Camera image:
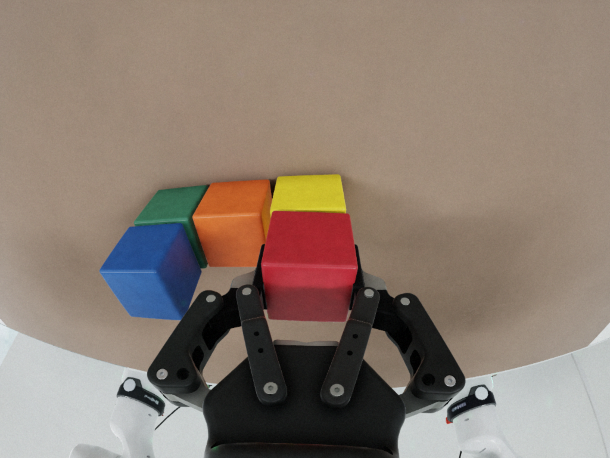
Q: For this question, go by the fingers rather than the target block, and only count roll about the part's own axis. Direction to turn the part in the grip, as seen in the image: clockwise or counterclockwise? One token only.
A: counterclockwise

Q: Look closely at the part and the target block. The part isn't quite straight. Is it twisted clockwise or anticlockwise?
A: clockwise

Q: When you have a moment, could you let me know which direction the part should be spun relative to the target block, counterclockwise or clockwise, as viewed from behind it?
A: Counterclockwise

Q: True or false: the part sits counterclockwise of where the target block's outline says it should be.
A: False.
